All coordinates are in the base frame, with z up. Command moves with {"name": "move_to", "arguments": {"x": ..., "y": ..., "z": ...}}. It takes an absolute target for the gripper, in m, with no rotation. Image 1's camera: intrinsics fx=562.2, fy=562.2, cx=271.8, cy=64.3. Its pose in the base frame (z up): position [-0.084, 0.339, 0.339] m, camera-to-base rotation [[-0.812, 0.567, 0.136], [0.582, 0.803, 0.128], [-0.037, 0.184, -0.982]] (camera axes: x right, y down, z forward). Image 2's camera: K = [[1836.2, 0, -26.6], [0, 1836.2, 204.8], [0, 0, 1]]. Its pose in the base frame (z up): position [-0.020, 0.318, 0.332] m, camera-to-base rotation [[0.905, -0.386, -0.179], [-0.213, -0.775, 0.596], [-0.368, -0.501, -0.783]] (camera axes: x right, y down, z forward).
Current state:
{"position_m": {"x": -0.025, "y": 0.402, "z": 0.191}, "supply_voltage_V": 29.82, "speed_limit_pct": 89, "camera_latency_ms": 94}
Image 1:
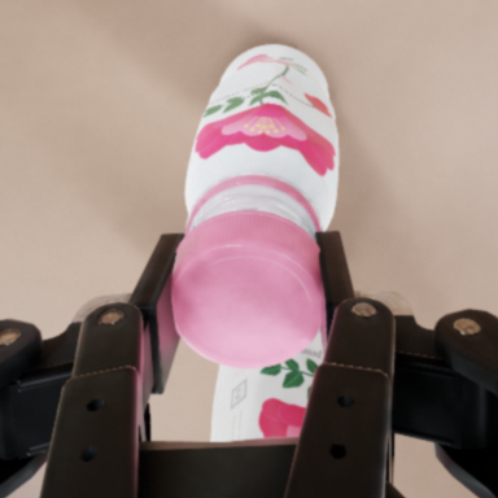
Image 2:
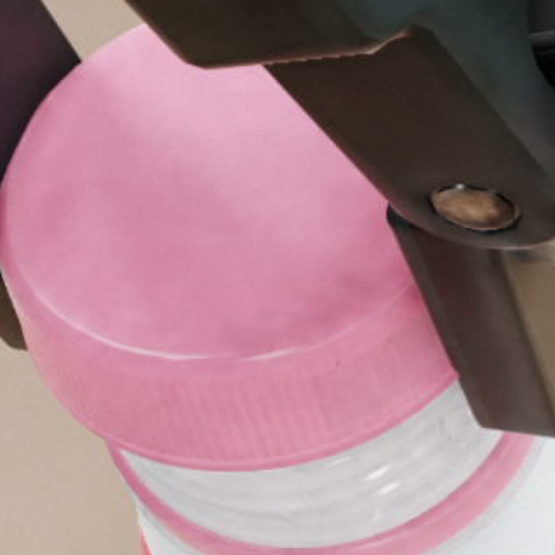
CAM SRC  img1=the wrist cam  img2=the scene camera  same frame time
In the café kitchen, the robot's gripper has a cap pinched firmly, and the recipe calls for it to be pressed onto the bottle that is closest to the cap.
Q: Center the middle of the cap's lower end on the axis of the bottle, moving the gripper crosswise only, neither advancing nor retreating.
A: {"name": "move_to", "arguments": {"x": -0.025, "y": 0.402, "z": 0.191}}
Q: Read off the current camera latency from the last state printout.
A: 94 ms
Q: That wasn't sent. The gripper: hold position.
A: {"name": "move_to", "arguments": {"x": -0.025, "y": 0.402, "z": 0.191}}
